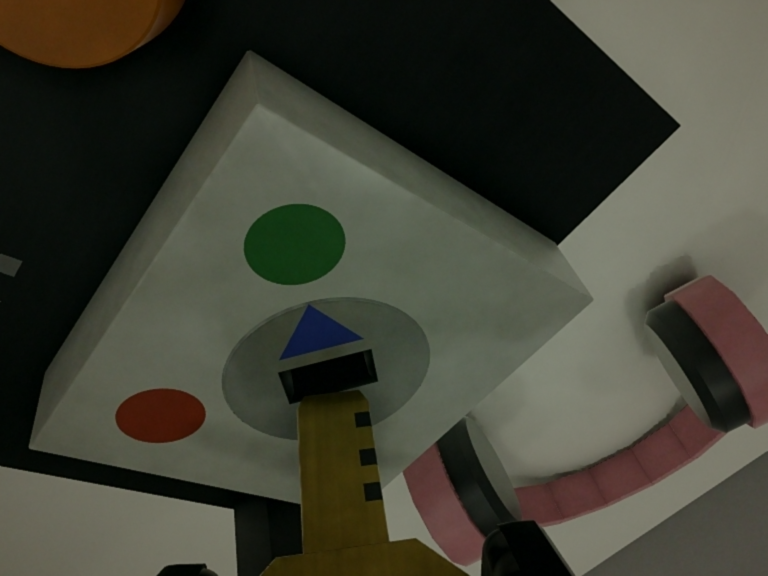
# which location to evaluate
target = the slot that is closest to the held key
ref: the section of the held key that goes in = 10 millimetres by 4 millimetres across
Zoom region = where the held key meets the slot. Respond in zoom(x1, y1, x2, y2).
zoom(200, 226, 550, 576)
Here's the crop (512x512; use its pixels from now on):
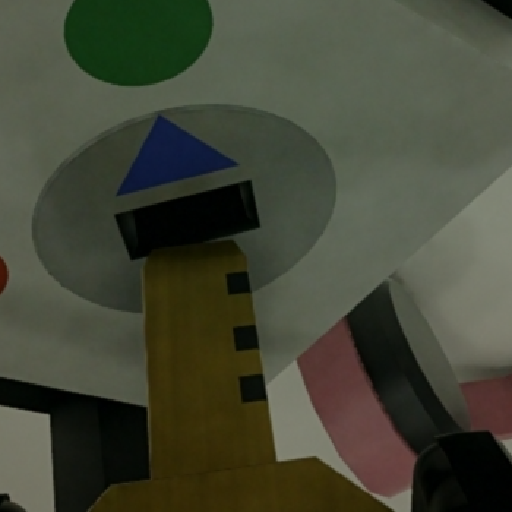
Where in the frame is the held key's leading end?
[193, 249]
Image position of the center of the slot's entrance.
[189, 221]
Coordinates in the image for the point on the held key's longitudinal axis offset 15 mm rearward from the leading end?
[206, 383]
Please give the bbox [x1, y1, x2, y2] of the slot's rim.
[122, 185, 253, 255]
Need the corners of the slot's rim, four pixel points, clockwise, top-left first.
[122, 216], [245, 185], [253, 225], [136, 255]
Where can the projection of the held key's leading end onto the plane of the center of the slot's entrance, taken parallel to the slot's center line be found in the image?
[190, 238]
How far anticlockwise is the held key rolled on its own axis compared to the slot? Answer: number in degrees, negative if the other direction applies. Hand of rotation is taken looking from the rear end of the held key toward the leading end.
-6
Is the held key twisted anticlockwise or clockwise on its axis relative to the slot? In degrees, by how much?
6° clockwise
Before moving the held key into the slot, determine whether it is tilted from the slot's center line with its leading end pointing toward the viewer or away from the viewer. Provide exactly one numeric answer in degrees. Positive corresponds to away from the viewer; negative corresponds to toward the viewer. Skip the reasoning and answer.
1
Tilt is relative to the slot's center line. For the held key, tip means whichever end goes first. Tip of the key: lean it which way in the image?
Left
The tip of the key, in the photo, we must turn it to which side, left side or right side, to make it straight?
left
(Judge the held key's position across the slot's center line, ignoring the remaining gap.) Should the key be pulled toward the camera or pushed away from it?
pulled
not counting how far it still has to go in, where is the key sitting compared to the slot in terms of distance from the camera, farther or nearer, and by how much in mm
farther, 3 mm
